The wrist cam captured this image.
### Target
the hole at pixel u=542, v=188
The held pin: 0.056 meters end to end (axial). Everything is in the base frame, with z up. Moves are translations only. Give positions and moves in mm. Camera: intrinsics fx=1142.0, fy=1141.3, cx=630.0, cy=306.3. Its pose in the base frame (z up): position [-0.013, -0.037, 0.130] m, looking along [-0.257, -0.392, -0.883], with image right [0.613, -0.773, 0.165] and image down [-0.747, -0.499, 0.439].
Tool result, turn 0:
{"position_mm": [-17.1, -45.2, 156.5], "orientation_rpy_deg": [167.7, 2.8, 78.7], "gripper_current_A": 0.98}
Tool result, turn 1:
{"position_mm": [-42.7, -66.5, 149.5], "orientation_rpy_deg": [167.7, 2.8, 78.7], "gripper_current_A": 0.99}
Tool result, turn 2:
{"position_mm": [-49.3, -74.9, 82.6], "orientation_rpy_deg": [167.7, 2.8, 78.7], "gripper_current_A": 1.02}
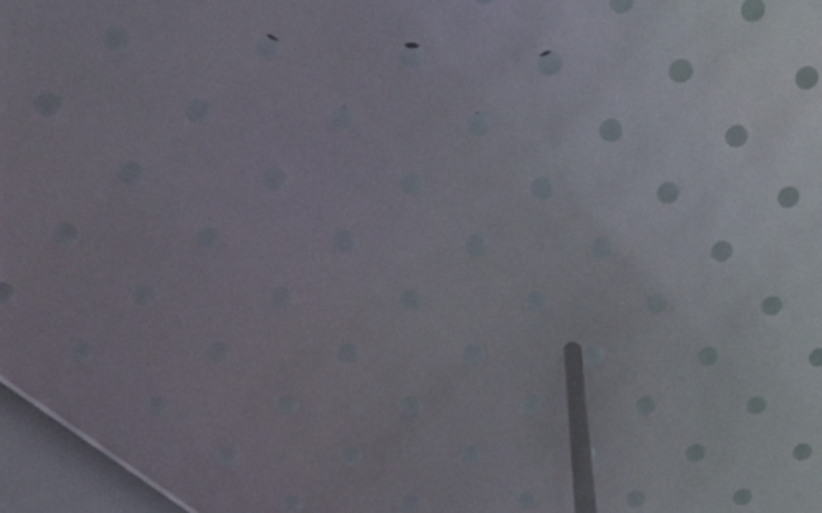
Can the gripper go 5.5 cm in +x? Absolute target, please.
[5.7, -74.9, 82.6]
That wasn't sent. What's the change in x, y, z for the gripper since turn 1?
[-6.6, -8.4, -66.9]
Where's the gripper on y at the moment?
-74.9
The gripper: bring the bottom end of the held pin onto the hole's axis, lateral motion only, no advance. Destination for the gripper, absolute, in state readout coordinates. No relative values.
[-42.9, -69.1, 82.6]
